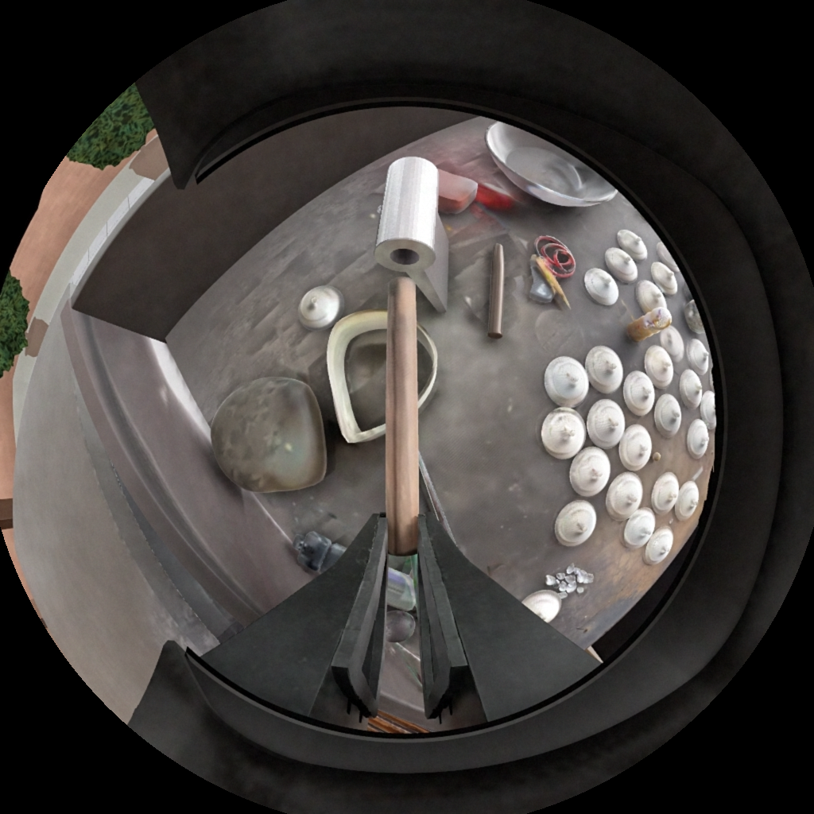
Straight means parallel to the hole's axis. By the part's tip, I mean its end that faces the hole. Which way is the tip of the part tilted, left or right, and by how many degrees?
Left, 4 degrees

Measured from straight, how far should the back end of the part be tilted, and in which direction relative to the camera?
8°, away from the camera

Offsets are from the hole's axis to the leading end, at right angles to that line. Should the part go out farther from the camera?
No

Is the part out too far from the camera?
Yes

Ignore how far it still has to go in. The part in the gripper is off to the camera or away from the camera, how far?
Away from the camera, 5.7 mm.
